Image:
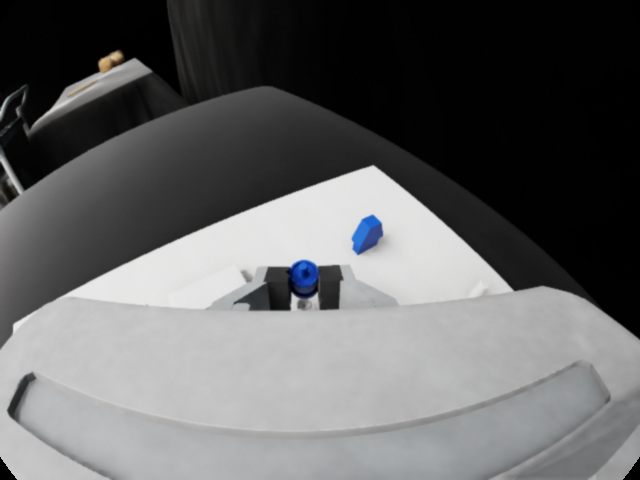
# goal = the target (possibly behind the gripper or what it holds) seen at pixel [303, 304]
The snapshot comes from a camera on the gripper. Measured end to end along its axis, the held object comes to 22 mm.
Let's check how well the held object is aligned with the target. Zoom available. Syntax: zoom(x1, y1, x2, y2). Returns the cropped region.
zoom(250, 230, 350, 330)
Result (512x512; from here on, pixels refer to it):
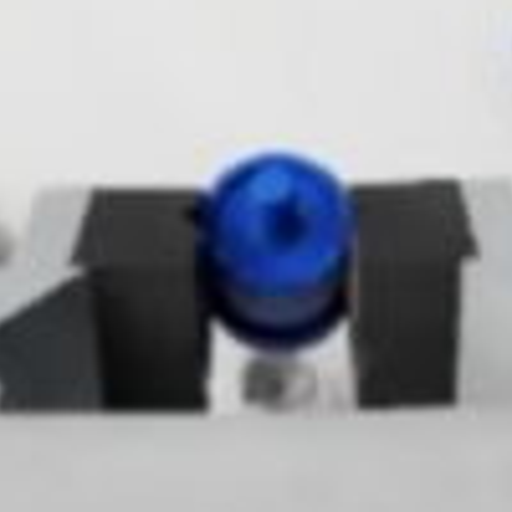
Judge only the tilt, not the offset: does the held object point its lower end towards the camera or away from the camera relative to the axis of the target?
away
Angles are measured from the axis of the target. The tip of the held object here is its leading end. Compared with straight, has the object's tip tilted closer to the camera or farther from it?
Farther from the camera.
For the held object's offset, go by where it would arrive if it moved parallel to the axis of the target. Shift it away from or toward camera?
Toward
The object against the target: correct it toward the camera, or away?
toward the camera
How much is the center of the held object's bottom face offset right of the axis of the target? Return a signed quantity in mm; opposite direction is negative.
1
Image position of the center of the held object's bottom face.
(279, 284)
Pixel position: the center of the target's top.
(275, 380)
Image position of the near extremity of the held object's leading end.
(281, 356)
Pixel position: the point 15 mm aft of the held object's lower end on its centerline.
(276, 217)
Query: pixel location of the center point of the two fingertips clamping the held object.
(278, 247)
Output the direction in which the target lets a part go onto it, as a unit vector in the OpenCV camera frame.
[-0.04, 0.65, 0.76]
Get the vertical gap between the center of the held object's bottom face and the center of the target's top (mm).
16 mm
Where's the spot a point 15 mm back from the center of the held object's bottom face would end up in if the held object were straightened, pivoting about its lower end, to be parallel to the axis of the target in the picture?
(279, 194)
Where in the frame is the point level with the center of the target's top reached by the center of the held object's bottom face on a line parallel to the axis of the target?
(280, 361)
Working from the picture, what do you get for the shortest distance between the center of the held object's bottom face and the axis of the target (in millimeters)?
2 mm
